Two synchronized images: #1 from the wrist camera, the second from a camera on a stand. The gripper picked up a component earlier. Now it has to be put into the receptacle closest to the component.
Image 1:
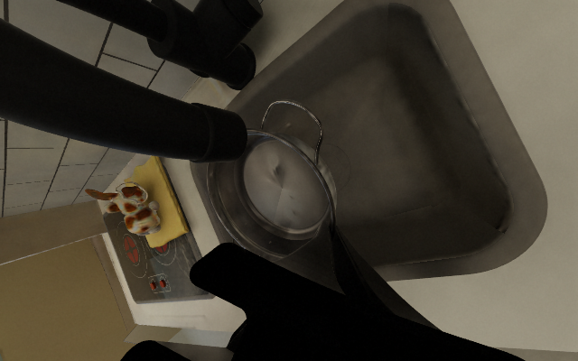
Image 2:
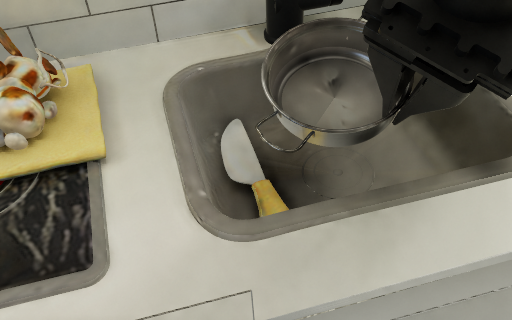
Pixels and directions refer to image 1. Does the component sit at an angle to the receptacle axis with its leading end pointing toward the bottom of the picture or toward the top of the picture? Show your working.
Leading end at [282, 188]
30 mm back along its center line: [260, 206]
If it were straight, that would be at [259, 197]
The difference has a component of 9.3 px toward the bottom of the picture
At about 1.54 px/mm, that's 9.3 / 1.54 = 6.0 mm
Its back end leans asin(6.0 / 30) = 12° that way, so its leading end points toward the top of the picture
Answer: Up
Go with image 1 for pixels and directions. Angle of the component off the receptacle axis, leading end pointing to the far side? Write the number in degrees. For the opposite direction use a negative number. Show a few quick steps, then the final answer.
Leading end at [282, 188]
30 mm back along its center line: [260, 206]
If it were straight, that would be at [259, 197]
The difference has a component of 3.1 px to the far side
At about 1.18 px/mm, that's 3.1 / 1.18 = 2.6 mm
Its back end leans asin(2.6 / 30) = 5° that way, so its leading end points to the near side
Answer: -5
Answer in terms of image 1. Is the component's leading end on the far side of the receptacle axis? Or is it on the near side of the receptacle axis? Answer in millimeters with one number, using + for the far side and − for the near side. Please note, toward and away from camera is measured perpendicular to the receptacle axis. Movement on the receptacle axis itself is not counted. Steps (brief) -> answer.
Image 1: leading end at [282, 188], receptacle at [293, 180]
Image 2: leading end at [334, 99], receptacle at [340, 105]
Let g be the gap along the axis, d the offset away from image 1's camera, and s the offset downward in image 1
s ≈ 2.6 mm
In image 1 it looks 9.8 mm out along the axis: 0.48 g + 0.88 d - 0.02 s = 9.8
In image 2 it looks 4.0 mm out along the axis: 0.78 g - 0.23 d - 0.58 s = 4.0
Solving: g = 8.9 mm, d = 6.3 mm
Answer: 6.3
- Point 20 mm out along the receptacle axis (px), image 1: [280, 185]
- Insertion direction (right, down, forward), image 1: [0.48, -0.16, 0.86]
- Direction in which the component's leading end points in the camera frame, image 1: [0.46, -0.37, 0.80]
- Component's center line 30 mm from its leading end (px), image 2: [336, 69]
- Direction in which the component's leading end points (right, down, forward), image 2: [0.08, 0.53, 0.84]
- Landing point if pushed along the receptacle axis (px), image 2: [333, 108]
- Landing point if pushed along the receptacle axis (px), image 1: [288, 185]
